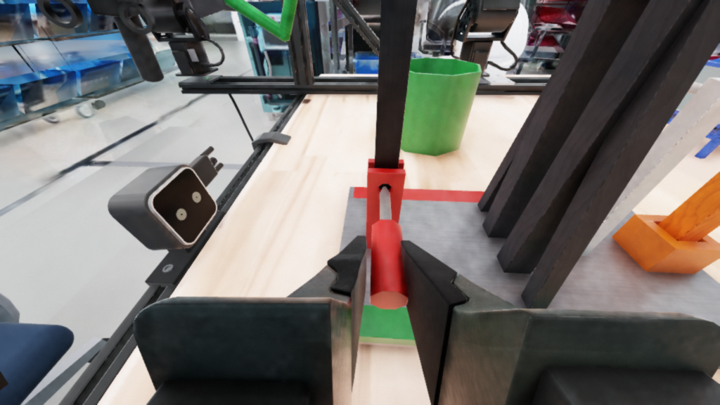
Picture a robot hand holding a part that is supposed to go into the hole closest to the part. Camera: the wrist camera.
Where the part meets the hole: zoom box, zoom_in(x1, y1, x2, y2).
zoom_in(340, 150, 440, 250)
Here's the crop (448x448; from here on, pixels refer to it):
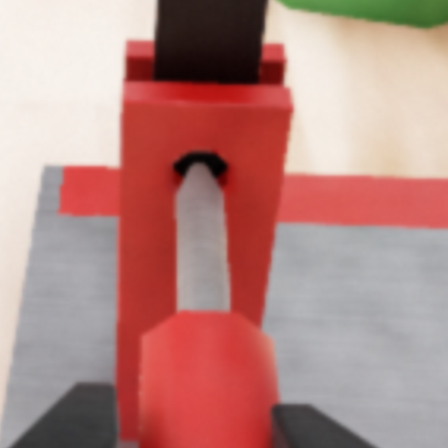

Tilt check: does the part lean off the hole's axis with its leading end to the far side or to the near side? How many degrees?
1° to the near side

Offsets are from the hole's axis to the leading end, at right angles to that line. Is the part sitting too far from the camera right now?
No

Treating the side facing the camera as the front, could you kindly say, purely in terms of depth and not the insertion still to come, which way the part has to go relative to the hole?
Toward the back

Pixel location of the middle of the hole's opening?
(200, 178)

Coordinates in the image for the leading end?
(198, 169)

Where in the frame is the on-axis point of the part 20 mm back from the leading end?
(202, 272)

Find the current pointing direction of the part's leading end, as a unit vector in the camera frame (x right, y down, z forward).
[0.05, -0.66, 0.75]

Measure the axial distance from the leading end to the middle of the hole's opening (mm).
1.6

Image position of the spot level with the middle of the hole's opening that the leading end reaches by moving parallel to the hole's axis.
(198, 162)

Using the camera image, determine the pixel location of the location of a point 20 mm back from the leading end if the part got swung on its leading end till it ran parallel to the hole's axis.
(200, 270)
